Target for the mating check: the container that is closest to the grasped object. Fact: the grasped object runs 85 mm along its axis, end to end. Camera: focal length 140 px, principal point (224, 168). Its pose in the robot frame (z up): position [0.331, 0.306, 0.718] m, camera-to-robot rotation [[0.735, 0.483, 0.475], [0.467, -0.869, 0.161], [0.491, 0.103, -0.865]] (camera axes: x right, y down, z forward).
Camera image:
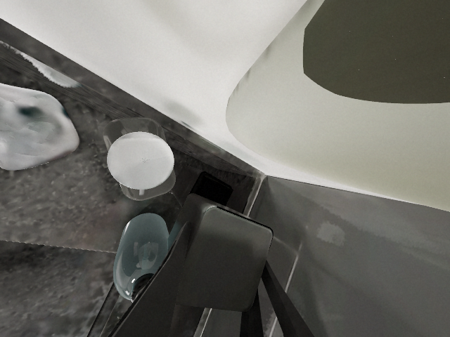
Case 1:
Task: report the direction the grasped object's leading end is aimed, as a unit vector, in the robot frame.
[0.17, -0.09, -0.98]
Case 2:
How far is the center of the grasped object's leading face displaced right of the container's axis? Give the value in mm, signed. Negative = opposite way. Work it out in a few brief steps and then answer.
Leading end at (202, 224), container at (211, 198)
Gap along the axis ≈ 30.5 mm
Pushed straight on, it lands at (195, 215)
Its miss has a component of 16.9 px left
Scale that way ≈ 0.63 px/mm
Offset = 16.9 / 0.63 = 26.8 mm
So: -26.8
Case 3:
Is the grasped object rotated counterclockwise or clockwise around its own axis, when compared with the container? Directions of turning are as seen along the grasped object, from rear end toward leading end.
counterclockwise
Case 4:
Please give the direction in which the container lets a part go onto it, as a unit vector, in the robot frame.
[0.00, 0.00, -1.00]
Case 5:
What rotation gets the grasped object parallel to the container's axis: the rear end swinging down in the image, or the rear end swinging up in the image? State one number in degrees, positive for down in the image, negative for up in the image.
+9
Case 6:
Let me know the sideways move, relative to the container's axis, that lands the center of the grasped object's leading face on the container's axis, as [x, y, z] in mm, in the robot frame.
[11.1, 32.8, 0.0]
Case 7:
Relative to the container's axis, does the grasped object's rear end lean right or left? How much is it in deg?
left, 6 deg
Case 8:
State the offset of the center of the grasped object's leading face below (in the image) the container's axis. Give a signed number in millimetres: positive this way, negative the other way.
+21.7
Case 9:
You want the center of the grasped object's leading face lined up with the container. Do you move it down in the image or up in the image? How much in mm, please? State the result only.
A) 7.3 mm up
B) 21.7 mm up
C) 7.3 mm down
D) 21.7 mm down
B
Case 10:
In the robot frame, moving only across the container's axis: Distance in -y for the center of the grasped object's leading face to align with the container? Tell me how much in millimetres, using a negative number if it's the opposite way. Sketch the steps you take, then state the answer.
Move right ≈ 26.9 mm, along [0.84, 0.54, 0.00]
Move down in the image ≈ -21.7 mm, along [0.54, -0.84, 0.00]
y: 26.9 × 0.54 + -21.7 × -0.84 = 32.8 mm
So: -32.8
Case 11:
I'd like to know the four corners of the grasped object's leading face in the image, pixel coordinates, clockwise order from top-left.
(189, 191), (232, 209), (214, 256), (165, 244)
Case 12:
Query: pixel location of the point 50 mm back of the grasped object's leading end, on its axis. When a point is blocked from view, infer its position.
(215, 240)
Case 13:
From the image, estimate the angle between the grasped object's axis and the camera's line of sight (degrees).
23 deg
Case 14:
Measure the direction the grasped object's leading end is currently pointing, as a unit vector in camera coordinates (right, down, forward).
[-0.40, 0.06, 0.92]
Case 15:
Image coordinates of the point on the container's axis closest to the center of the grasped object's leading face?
(220, 205)
